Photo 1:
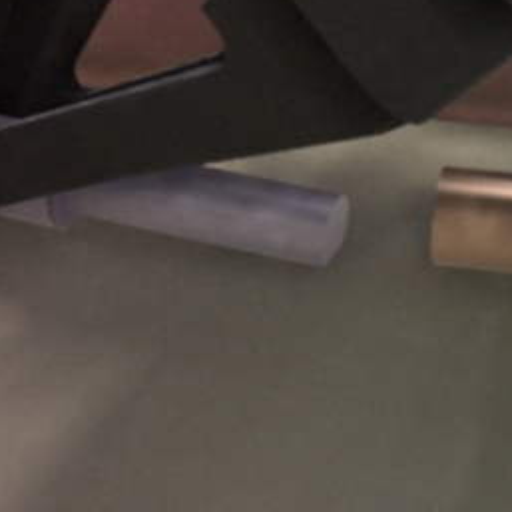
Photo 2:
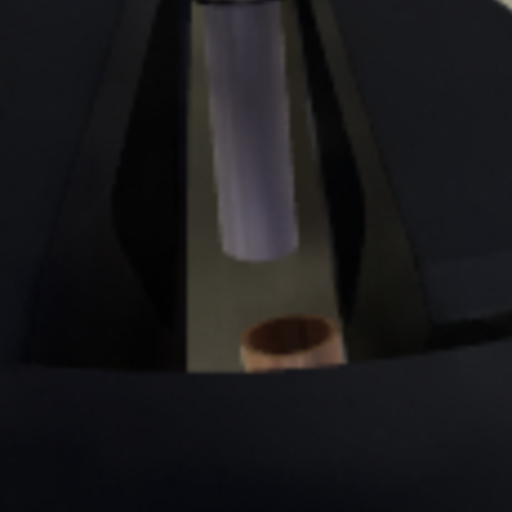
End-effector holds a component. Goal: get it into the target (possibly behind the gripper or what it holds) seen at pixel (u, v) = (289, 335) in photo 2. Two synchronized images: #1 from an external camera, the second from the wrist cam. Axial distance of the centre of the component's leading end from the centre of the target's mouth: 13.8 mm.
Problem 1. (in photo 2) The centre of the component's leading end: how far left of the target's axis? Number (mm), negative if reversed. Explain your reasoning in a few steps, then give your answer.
Leading end at (259, 245), target at (289, 335)
Gap along the axis ≈ 13.8 mm
Pushed straight in, it lands at (274, 326)
Its miss has a component of 12.9 px left
Scale that way ≈ 7.46 px/mm
Offset = 12.9 / 7.46 = 1.7 mm
Final answer: 1.7

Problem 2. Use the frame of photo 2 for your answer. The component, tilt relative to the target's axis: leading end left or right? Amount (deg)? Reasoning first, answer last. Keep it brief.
Leading end at (259, 245)
30 mm back along its center line: (243, 47)
If it were straight, that would be at (228, 45)
The difference has a component of 15.2 px right
At about 7.66 px/mm, that's 15.2 / 7.66 = 2.0 mm
Its rear end leans asin(2.0 / 30) = 4° that way, so its leading end points left
Final answer: 4° left

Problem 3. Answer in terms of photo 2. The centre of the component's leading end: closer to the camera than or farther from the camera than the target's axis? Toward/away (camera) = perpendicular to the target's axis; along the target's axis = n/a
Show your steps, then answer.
Photo 2: leading end at (259, 245), target at (289, 335)
Photo 1: leading end at (335, 231), target at (439, 214)
Let g be the gap along the axis, d the offset away from photo 2's camera, and s the offset to the right in photo 2
s ≈ -1.7 mm
In photo 2 it looks 13.7 mm out along the axis: 0.87 g + 0.49 d = 13.7
In photo 1 it looks 3.6 mm across the axis (down is positive): 0.93 d - 0.36 s = 3.6
Solving: g = 13.9 mm, d = 3.2 mm
Final answer: Farther

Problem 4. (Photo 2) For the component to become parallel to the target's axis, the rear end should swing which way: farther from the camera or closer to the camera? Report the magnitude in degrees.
4° farther
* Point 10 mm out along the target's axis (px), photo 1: (367, 206)
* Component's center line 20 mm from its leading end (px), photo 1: (198, 202)
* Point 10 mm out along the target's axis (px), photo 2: (278, 275)
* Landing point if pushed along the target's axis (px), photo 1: (436, 241)

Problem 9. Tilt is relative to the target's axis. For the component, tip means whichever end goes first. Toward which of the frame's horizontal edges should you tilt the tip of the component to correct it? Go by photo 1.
Toward the top edge

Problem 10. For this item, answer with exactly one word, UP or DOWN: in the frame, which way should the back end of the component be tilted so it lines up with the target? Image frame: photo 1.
DOWN
